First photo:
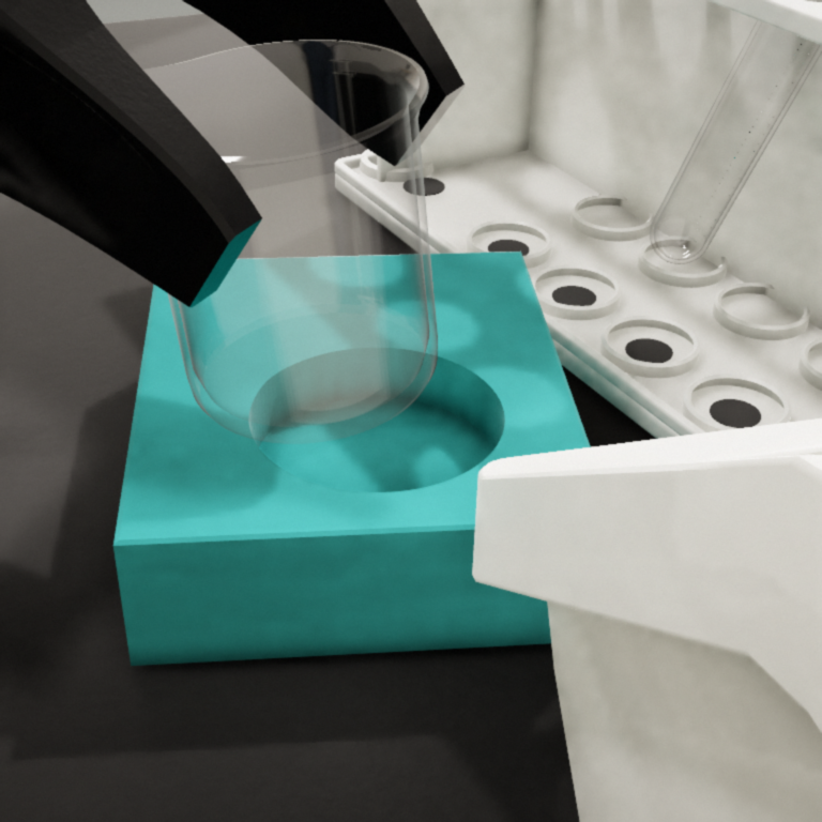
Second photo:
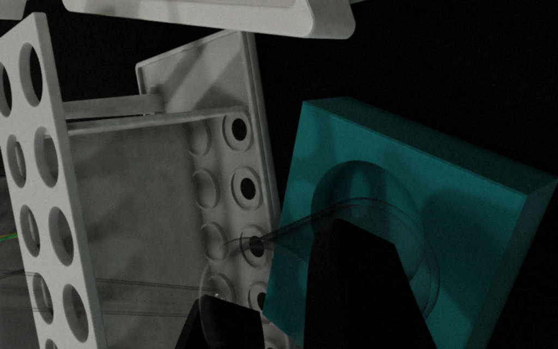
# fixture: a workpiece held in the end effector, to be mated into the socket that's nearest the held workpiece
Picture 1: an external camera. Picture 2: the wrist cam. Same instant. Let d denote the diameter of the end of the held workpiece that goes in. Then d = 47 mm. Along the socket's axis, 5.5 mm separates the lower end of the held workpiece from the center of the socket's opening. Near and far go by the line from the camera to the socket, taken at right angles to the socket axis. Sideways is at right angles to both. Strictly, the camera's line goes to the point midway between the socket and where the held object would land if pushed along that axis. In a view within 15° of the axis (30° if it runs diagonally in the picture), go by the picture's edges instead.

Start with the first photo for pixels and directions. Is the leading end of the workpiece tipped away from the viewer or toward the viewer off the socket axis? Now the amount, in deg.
Away, 1°

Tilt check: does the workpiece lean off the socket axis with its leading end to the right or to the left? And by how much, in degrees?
Right, 6°

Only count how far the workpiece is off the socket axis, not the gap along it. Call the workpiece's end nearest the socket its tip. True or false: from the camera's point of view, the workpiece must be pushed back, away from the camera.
False
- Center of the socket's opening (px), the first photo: (376, 413)
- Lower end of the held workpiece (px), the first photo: (315, 373)
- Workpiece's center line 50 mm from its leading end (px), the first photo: (276, 123)
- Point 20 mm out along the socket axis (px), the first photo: (376, 321)
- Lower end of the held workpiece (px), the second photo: (374, 263)
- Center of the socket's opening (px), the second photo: (362, 228)
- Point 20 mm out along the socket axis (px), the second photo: (325, 243)
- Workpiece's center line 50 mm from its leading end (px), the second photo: (280, 328)
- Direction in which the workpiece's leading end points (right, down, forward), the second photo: [0.63, -0.20, 0.75]
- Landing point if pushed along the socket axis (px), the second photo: (383, 258)
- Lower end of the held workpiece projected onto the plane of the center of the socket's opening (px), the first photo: (316, 397)
